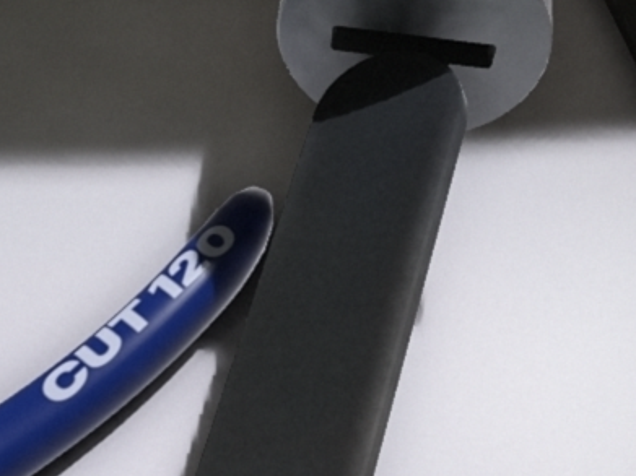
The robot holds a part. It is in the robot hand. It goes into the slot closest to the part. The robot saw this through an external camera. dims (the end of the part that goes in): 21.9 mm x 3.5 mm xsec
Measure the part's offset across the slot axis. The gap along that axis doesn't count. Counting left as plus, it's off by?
0.7 mm
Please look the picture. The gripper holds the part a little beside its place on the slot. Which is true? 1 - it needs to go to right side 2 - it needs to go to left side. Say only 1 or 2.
1
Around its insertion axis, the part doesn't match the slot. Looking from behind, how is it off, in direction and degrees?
Counter-clockwise by 22.9°
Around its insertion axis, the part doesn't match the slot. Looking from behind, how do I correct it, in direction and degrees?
Clockwise by 22.9°
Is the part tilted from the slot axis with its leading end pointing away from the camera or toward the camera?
Toward
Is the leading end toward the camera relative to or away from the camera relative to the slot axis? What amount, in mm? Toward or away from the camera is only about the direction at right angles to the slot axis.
Away, 0.5 mm
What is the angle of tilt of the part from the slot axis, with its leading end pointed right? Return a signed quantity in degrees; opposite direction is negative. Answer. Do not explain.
10.0
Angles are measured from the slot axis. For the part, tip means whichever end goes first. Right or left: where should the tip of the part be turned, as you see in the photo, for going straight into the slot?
left
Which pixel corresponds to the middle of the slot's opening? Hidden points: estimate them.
(412, 47)
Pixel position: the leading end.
(407, 56)
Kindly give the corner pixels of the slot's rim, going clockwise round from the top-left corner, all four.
(332, 24), (497, 45), (490, 69), (330, 49)
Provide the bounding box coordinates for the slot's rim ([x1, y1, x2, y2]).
[330, 24, 497, 69]
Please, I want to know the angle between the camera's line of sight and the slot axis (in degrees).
44.7°
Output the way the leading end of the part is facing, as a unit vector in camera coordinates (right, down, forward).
[0.26, -0.90, 0.34]
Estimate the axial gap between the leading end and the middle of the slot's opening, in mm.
1.3 mm
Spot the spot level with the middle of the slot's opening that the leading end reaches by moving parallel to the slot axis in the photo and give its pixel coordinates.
(407, 49)
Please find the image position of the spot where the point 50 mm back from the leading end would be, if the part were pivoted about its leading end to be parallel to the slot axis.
(381, 366)
